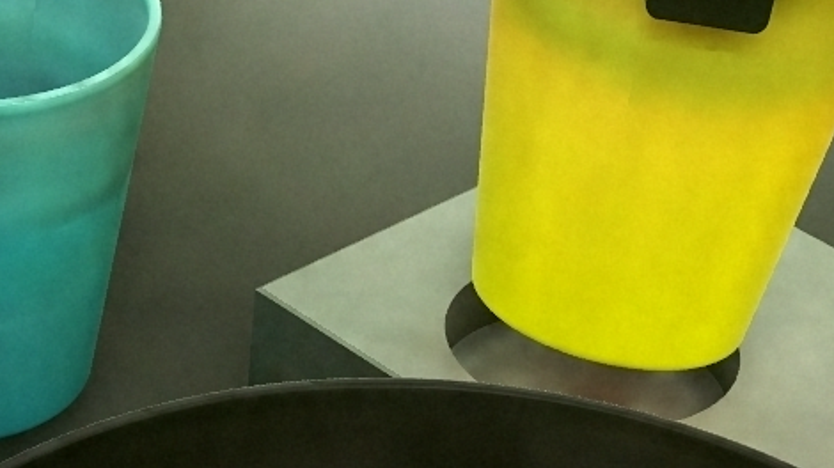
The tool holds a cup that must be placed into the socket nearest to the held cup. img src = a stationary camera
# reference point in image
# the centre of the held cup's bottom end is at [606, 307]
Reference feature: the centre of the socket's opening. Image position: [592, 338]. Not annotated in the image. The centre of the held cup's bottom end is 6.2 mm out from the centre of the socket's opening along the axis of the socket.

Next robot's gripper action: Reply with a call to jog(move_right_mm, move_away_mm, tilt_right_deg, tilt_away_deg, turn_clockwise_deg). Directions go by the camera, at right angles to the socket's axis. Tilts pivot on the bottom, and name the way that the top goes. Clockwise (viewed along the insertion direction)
jog(-1.8, -2.5, -4, -9, 0)

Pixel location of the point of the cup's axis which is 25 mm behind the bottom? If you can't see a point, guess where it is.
[633, 194]

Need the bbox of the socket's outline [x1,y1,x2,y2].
[444, 258, 739, 427]

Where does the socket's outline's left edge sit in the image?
[444, 315]

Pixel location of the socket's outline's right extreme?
[741, 362]

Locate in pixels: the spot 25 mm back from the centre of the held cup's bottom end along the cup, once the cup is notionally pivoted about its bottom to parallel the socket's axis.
[622, 200]

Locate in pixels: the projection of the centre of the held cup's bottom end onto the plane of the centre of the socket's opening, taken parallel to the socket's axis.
[602, 333]
